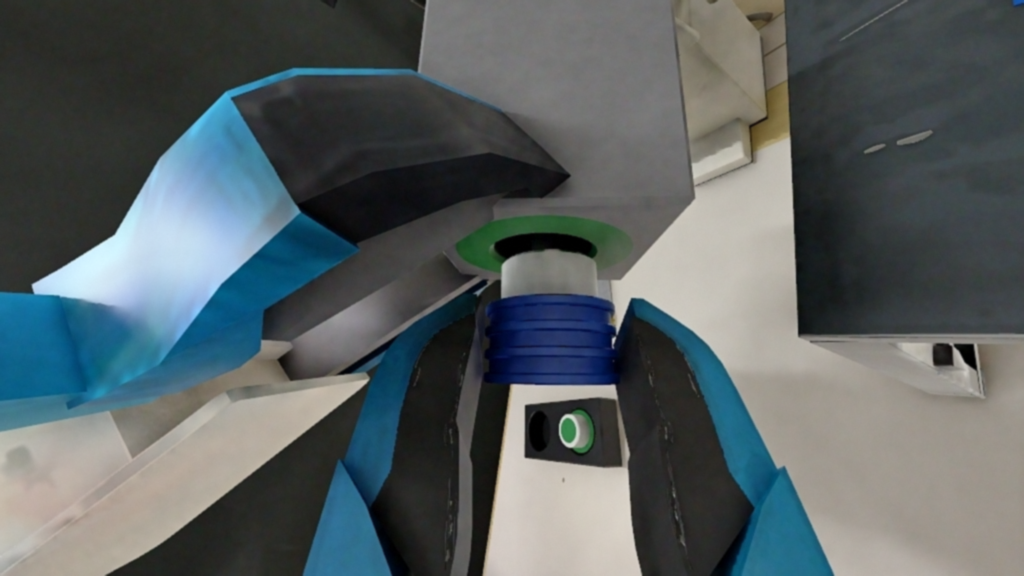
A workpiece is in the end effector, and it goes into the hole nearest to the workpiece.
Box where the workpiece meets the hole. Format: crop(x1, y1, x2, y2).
crop(440, 200, 650, 410)
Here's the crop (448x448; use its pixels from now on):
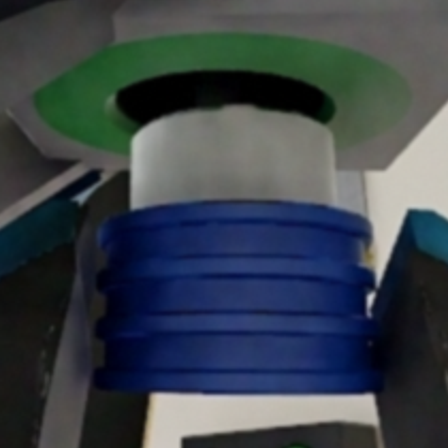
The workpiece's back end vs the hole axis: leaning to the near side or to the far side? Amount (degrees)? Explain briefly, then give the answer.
If it were straight, the workpiece would be seen about 73° from end-on
It's seen about 72° from end-on
Its back end leans 73 - 72 = 1° to the near side, so its leading end points to the far side
Final answer: 1° to the near side
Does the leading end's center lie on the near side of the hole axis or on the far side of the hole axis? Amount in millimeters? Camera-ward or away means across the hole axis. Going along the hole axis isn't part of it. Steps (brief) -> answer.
Leading end at (230, 138), hole at (217, 113)
Gap along the axis ≈ 3.2 mm
Pushed straight in, it lands at (230, 120)
Its miss has a component of 6.6 px to the far side
Scale that way ≈ 2.06 px/mm
Offset = 6.6 / 2.06 = 3.2 mm
Final answer: 3.2 mm to the far side
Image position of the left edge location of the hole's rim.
(109, 115)
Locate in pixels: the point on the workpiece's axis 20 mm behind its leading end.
(233, 261)
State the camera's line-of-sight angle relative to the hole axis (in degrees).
70
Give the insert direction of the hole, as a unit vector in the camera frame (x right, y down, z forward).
[0.02, -0.97, 0.23]
